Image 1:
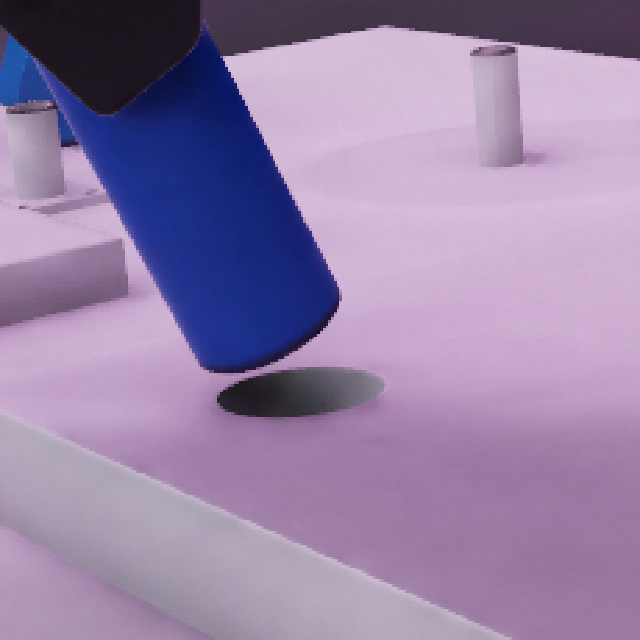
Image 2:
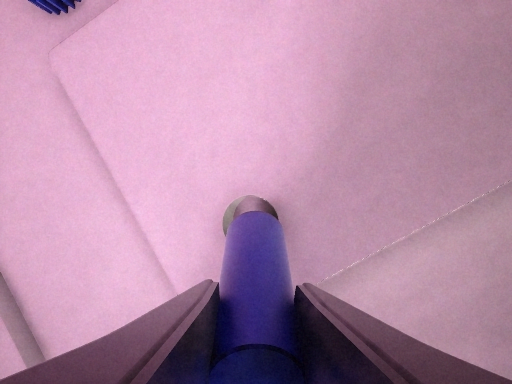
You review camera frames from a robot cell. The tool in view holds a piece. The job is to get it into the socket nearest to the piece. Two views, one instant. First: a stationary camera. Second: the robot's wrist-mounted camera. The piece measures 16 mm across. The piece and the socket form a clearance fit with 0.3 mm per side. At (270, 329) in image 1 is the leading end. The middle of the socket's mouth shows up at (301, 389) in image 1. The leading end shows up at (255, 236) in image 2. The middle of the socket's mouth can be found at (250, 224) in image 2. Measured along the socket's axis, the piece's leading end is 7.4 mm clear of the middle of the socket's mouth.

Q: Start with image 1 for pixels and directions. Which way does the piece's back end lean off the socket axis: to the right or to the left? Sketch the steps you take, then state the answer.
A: Leading end at (270, 329)
20 mm back along its center line: (182, 161)
If it were straight, that would be at (251, 132)
The difference has a component of 70.8 px to the left
At about 10.31 px/mm, that's 70.8 / 10.31 = 6.9 mm
Its back end leans asin(6.9 / 20) = 20° that way, so its leading end points to the right
=> Left
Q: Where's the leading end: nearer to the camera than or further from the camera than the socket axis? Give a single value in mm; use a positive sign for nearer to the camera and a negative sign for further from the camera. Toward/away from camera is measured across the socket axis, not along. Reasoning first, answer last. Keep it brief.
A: Image 1: leading end at (270, 329), socket at (301, 389)
Image 2: leading end at (255, 236), socket at (250, 224)
Let g be the gap along the axis, d the offset away from image 1's camera, and s the offset to the right in image 1
s ≈ -2.5 mm
In image 1 it looks 6.3 mm out along the axis: 0.96 g + 0.29 d = 6.3
In image 2 it looks 0.4 mm out along the axis: 0.21 g + 0.84 d - 0.49 s = 0.4
Solving: g = 7.4 mm, d = -2.8 mm
=> 2.8
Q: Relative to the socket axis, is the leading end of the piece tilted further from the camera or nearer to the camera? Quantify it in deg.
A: Further, 10°
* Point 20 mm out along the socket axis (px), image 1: (282, 198)
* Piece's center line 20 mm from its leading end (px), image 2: (255, 278)
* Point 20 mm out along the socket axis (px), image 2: (235, 232)
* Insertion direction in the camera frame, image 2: [0.17, -0.02, 0.99]
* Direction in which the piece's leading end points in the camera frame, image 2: [-0.01, -0.36, 0.93]
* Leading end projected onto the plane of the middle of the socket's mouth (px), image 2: (259, 232)
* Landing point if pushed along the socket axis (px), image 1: (277, 400)
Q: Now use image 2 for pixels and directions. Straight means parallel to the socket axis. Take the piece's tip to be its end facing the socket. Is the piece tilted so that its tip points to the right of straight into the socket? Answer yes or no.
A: no
